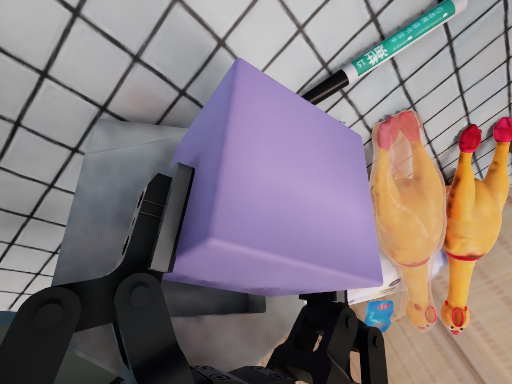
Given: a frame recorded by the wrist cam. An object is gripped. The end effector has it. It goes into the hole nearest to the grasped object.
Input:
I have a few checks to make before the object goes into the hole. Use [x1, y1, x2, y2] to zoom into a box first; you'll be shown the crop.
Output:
[80, 94, 370, 384]
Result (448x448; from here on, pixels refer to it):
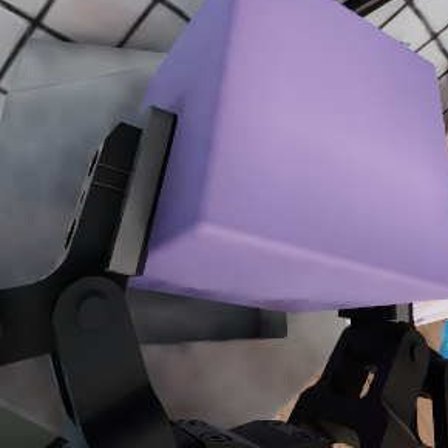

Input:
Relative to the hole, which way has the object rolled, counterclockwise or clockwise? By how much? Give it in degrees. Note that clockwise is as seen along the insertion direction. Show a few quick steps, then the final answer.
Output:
Across its leading end, its midline runs from (205, 300) to (231, 117)
Matched to the hole, that would run from (219, 301) to (221, 113)
So it's rolled about 8° clockwise
So: clockwise, 8 degrees

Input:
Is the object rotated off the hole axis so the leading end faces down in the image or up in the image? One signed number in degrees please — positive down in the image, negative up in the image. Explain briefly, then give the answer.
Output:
Leading end at (220, 198)
50 mm back along its center line: (305, 148)
If it were straight, that would be at (305, 150)
The difference has a component of 2.1 px up in the image
At about 3.7 px/mm, that's 2.1 / 3.7 = 0.6 mm
Its back end leans asin(0.6 / 50) = 1° that way, so its leading end points down in the image
So: 1

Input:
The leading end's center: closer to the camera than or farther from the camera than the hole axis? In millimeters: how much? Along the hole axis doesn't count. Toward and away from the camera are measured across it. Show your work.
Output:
Leading end at (220, 198), hole at (201, 233)
Gap along the axis ≈ 7.6 mm
Pushed straight in, it lands at (211, 203)
Its miss has a component of 21.1 px farther from the camera
Scale that way ≈ 2.43 px/mm
Offset = 21.1 / 2.43 = 8.7 mm
So: farther, 8.7 mm

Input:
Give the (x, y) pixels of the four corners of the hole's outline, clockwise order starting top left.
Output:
(110, 121), (279, 159), (287, 337), (79, 350)

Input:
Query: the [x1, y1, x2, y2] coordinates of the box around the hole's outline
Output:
[79, 121, 287, 350]

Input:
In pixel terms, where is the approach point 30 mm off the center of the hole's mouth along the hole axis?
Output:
(244, 214)

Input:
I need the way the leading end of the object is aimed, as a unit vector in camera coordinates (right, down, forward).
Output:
[-0.56, 0.36, 0.75]

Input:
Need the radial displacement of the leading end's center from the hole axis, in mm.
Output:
12.0 mm
